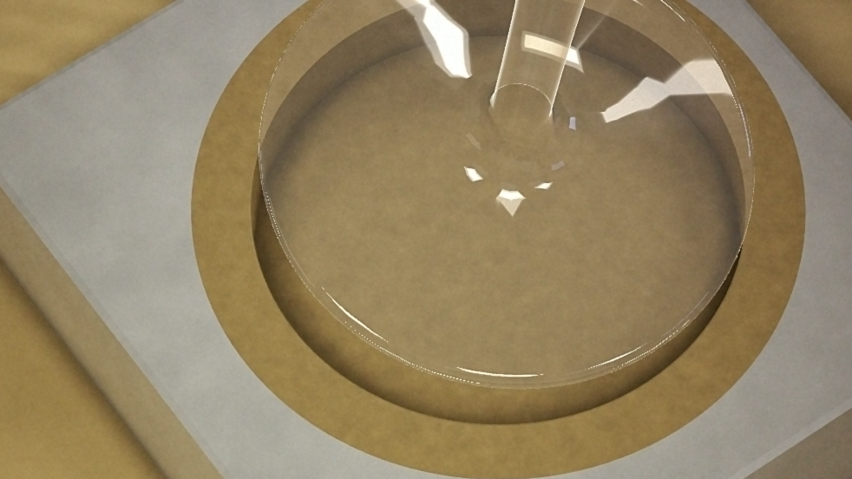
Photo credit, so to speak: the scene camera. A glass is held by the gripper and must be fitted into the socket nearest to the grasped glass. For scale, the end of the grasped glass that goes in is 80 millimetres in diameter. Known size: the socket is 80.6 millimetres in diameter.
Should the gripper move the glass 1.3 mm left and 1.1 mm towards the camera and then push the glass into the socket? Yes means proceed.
No. Swing the glass's back end 6° left and 5° away from the camera, pivoting on its leading end. Then make that move, and slide it straight in.
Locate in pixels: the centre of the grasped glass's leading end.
(506, 160)
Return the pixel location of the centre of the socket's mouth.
(498, 203)
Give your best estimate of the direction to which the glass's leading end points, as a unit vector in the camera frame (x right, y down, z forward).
[-0.09, 0.39, 0.91]
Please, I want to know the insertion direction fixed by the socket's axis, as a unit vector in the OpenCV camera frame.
[0.01, 0.47, 0.88]
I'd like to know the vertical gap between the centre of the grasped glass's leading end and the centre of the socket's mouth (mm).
12.3 mm
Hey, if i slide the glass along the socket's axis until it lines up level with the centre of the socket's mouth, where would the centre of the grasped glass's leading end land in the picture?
(506, 197)
